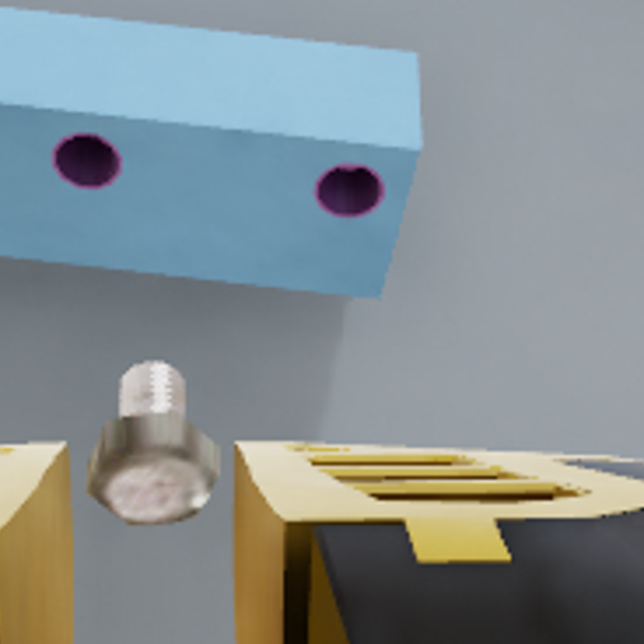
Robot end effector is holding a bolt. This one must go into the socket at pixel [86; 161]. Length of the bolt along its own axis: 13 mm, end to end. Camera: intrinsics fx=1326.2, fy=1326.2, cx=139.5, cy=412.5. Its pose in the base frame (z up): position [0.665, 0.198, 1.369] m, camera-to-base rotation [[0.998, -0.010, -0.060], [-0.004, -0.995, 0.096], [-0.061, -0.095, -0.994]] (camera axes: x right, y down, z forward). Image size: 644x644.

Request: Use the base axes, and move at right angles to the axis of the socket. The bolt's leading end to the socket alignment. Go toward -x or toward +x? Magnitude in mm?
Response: 9.9 mm -x

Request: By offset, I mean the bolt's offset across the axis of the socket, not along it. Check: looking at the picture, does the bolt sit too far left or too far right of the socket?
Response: Too far right

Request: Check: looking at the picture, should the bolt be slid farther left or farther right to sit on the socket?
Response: Farther left

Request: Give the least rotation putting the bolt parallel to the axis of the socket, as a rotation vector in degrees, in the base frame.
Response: [5, -4, -5]

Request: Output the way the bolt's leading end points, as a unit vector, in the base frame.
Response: [-0.03, 0.76, -0.65]

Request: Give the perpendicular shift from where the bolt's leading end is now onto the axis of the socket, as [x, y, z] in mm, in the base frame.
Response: [-9.9, 2.0, 1.5]

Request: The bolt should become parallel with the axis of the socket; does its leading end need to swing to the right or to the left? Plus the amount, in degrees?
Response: 5° right

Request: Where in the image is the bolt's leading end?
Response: [152, 385]

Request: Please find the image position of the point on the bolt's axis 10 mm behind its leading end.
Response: [152, 463]

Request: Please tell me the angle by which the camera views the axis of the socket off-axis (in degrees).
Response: 39

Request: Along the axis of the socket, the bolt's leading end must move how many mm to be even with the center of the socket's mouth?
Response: 29.6 mm

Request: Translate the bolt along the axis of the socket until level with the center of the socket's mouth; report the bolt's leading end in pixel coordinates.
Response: [179, 181]

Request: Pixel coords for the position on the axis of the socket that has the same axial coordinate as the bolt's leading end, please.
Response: [44, 363]
